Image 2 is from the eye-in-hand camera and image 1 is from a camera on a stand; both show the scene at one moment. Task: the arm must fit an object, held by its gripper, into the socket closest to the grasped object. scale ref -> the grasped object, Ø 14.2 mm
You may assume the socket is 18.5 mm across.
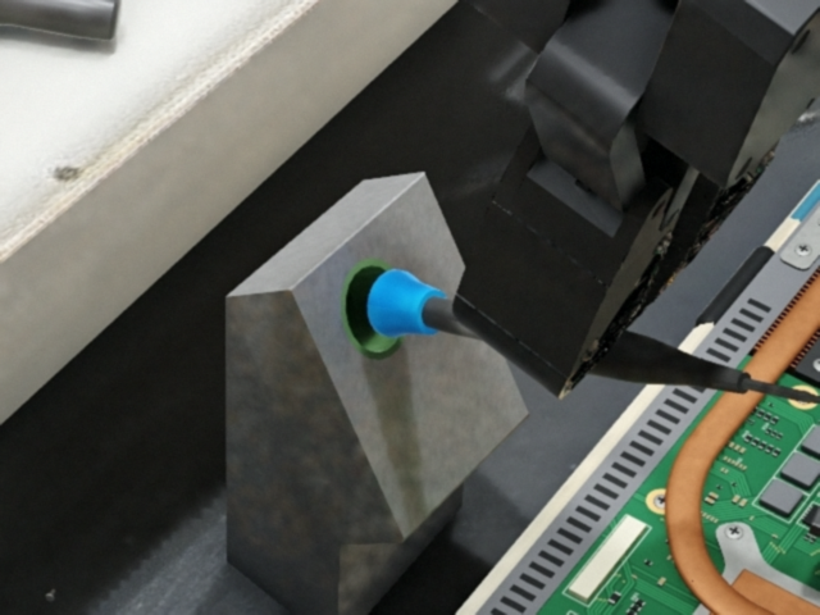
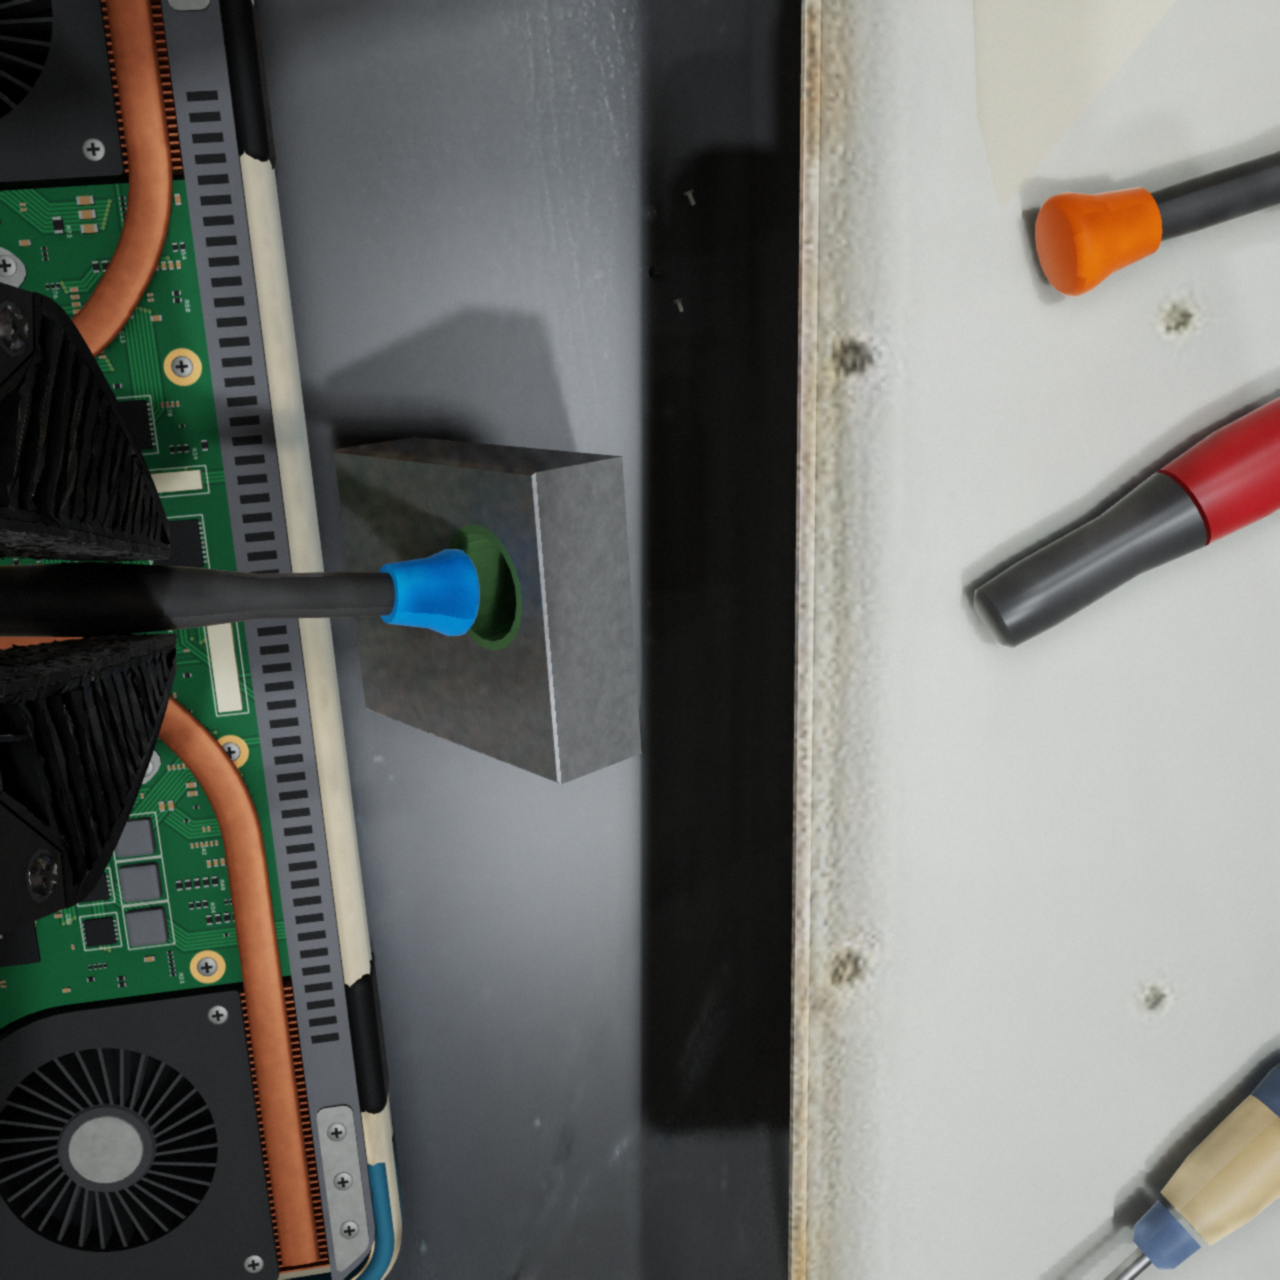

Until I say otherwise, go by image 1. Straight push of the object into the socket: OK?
Not yet. Swing the object's tail end 13° up in the image and 4° farther from the camera, pivoting on its leading end. Then push it straight in.
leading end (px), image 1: (388, 302)
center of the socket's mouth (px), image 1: (375, 308)
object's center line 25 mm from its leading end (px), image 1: (472, 321)
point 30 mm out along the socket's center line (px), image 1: (481, 297)
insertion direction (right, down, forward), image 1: [-0.75, 0.08, 0.66]
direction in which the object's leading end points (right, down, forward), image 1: [-0.70, -0.16, 0.69]
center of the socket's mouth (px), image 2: (482, 587)
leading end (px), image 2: (464, 592)
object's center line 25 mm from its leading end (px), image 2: (317, 595)
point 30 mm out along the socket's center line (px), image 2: (325, 627)
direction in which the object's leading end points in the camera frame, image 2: [0.85, -0.04, 0.53]
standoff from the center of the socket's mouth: 4.9 mm
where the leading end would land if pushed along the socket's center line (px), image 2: (487, 586)
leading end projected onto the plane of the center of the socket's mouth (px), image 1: (371, 303)
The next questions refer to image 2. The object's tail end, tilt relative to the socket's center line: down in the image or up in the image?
up
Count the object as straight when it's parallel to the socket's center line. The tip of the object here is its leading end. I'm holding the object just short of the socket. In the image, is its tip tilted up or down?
Down
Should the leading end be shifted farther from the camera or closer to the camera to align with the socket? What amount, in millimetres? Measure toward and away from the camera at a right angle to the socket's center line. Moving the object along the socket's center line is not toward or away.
1.6 mm farther
